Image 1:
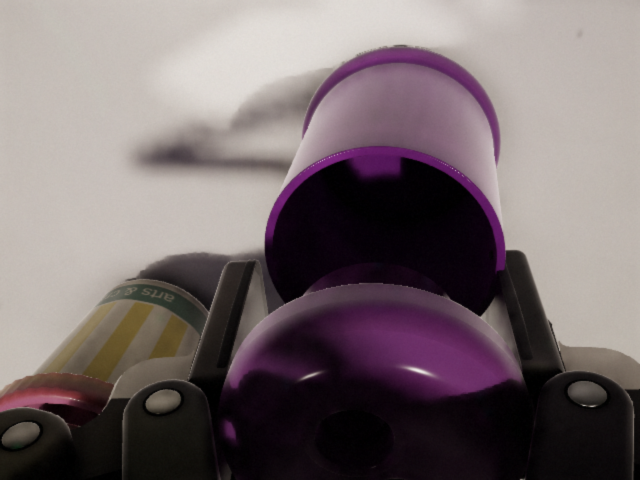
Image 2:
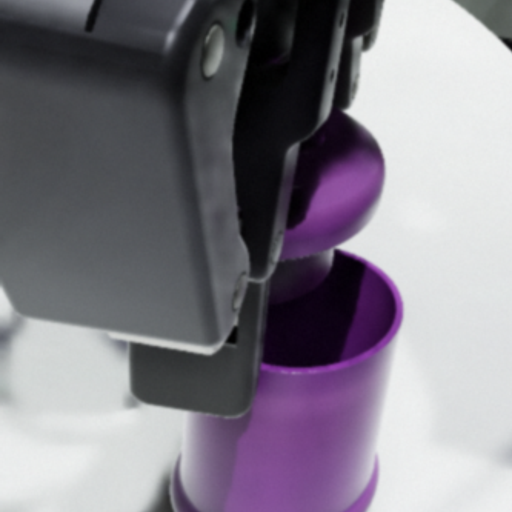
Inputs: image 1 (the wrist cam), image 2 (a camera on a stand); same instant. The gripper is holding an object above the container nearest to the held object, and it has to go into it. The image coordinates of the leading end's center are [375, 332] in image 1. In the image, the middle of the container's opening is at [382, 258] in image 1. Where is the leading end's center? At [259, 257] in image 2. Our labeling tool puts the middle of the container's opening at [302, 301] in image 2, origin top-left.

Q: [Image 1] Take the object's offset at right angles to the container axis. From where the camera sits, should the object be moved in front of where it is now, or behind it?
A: in front
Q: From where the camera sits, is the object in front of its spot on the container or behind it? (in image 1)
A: behind
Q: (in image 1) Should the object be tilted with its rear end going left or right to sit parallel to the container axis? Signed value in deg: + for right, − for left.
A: -4
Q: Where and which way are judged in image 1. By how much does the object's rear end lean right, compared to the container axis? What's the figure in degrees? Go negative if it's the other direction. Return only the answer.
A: 4
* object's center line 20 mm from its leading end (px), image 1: [373, 415]
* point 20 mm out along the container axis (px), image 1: [371, 325]
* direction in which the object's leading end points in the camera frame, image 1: [0.08, -0.52, 0.85]
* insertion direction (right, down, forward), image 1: [0.15, -0.50, 0.85]
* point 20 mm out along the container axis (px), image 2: [312, 223]
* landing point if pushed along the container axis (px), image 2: [256, 290]
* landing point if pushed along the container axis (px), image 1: [379, 304]
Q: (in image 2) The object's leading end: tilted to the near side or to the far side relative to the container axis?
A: far side
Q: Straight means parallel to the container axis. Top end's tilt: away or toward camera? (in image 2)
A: toward
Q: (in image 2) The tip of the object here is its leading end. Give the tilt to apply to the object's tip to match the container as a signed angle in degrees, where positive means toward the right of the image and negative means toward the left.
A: -2°
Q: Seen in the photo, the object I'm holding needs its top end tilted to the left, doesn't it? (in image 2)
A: No
